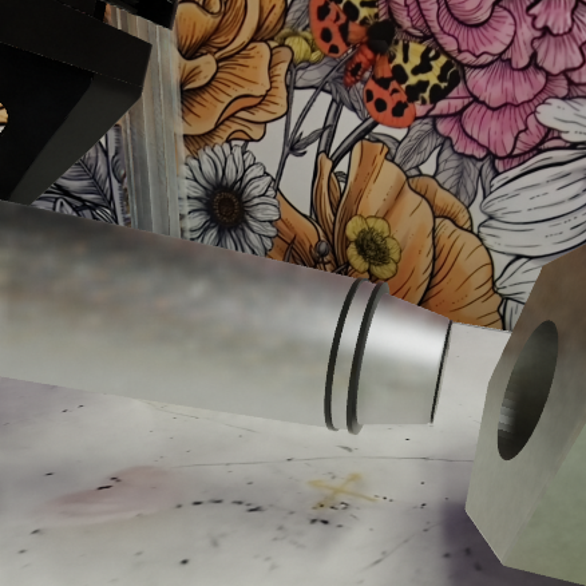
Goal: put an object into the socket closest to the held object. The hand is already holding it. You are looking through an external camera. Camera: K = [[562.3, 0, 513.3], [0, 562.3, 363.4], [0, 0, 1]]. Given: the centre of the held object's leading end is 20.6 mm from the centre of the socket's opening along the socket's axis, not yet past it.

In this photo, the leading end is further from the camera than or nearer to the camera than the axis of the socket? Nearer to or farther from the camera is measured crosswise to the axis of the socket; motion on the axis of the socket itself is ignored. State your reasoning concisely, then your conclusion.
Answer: Leading end at (443, 371), socket at (525, 389)
Gap along the axis ≈ 20.6 mm
Pushed straight in, it lands at (526, 398)
Its miss has a component of 4.0 px nearer to the camera
Scale that way ≈ 1.21 px/mm
Offset = 4.0 / 1.21 = 3.3 mm
Final answer: nearer
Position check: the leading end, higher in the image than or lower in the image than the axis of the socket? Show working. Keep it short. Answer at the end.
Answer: Leading end at (443, 371), socket at (525, 389)
Gap along the axis ≈ 20.6 mm
Pushed straight in, it lands at (526, 398)
Its miss has a component of 9.0 px toward the bottom of the picture
Scale that way ≈ 4.19 px/mm
Offset = 9.0 / 4.19 = 2.1 mm
Final answer: lower
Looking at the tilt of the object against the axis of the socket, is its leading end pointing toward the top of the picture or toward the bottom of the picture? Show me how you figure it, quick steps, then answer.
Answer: Leading end at (443, 371)
50 mm back along its center line: (216, 328)
If it were straight, that would be at (211, 296)
The difference has a component of 31.0 px toward the bottom of the picture
At about 4.75 px/mm, that's 31.0 / 4.75 = 6.5 mm
Its tail end leans asin(6.5 / 50) = 7° that way, so its leading end points toward the top of the picture
Final answer: up
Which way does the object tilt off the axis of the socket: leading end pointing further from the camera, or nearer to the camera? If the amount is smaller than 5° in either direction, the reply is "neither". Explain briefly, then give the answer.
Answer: If it were straight, the object would be seen about 82° from end-on
It's seen about 91° from end-on
Its tail end leans 91 - 82 = 9° further from the camera, so its leading end points nearer to the camera
Final answer: nearer
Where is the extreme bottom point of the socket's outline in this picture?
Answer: (502, 458)
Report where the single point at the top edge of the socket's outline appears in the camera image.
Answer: (548, 320)
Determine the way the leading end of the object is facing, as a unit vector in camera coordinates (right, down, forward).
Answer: [0.98, 0.19, 0.10]
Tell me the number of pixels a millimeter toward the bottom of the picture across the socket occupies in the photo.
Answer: 4.1
